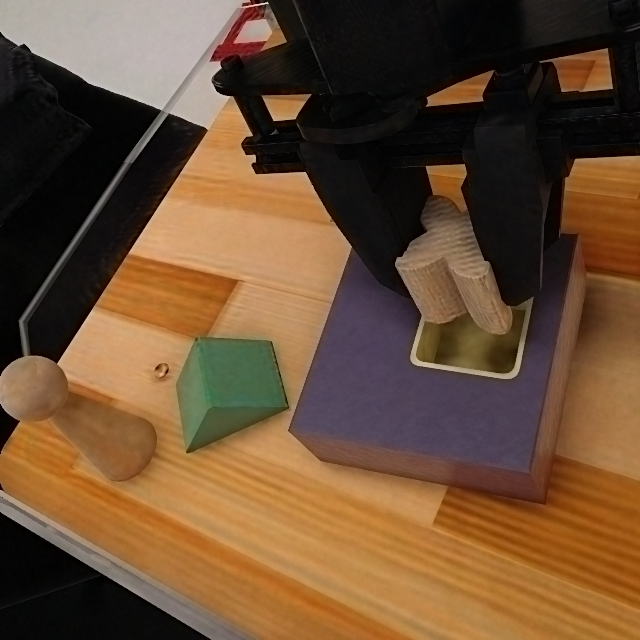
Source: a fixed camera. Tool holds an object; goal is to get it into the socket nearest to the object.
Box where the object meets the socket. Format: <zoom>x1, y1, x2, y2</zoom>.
<zoom>330, 200, 600, 470</zoom>
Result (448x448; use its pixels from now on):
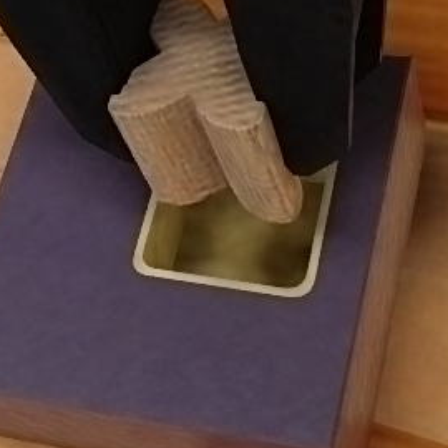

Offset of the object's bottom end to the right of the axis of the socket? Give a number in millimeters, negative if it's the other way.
+5

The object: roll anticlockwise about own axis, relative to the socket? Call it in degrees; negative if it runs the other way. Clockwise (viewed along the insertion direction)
-5

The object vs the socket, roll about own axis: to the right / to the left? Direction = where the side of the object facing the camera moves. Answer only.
Left

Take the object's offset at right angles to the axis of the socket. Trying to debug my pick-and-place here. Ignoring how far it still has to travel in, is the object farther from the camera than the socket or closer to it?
Farther

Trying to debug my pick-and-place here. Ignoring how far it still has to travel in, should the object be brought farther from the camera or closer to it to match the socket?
Closer

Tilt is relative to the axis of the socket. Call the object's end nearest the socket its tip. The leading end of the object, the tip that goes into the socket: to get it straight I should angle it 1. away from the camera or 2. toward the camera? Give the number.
1
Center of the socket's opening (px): (236, 204)
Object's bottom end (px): (245, 151)
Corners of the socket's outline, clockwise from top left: (178, 128), (337, 137), (303, 289), (137, 270)
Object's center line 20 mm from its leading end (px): (211, 74)
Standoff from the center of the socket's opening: 8 mm
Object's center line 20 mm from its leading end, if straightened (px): (216, 81)
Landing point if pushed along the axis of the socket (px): (255, 177)
